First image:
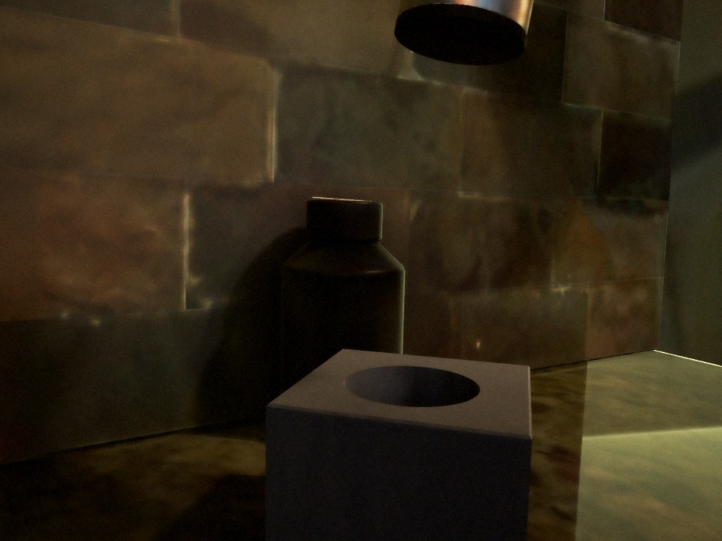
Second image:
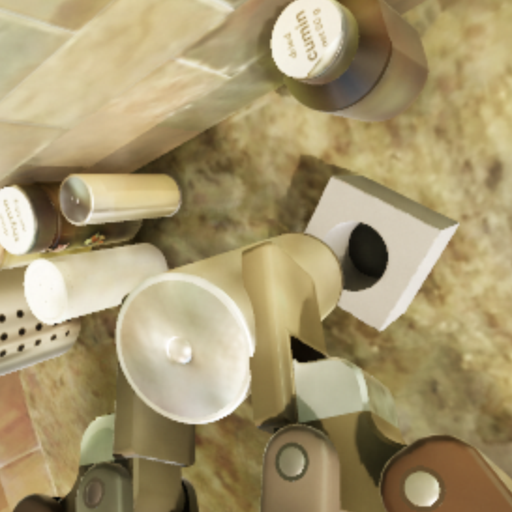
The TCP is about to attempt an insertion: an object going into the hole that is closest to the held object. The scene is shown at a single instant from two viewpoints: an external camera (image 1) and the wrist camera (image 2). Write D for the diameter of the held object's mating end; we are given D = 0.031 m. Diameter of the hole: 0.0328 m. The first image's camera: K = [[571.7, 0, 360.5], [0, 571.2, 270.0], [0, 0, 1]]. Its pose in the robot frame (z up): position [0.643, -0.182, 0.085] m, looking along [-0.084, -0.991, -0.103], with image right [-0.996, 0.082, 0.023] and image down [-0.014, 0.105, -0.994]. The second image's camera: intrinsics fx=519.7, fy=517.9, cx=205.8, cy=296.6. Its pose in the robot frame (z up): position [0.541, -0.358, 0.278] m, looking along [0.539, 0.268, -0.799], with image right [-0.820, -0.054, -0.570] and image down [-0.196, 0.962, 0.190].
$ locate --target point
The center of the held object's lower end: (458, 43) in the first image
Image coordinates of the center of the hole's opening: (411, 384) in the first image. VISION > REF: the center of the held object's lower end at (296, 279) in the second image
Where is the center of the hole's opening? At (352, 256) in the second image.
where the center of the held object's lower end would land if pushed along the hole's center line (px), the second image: (373, 250)
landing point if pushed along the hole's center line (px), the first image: (445, 378)
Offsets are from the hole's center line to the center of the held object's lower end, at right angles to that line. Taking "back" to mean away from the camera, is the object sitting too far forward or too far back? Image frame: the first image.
too far back
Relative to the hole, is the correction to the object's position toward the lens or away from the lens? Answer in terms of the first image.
Toward the lens
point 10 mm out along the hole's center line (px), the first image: (412, 343)
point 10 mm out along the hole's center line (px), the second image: (344, 259)
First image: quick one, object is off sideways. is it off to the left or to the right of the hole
to the right
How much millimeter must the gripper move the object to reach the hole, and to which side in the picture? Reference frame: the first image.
8.3 mm to the left
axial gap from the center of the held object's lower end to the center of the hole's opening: 81.4 mm
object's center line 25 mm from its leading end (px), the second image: (271, 294)
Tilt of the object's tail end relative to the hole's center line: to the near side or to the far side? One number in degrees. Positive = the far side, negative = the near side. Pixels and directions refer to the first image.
3
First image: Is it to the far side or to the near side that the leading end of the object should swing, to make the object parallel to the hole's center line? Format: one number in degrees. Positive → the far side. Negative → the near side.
3
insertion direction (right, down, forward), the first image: [-0.02, 0.99, 0.10]
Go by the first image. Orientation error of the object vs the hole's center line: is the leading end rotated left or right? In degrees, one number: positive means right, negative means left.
-8
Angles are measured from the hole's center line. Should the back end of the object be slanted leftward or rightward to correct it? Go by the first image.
It should be slanted leftward.
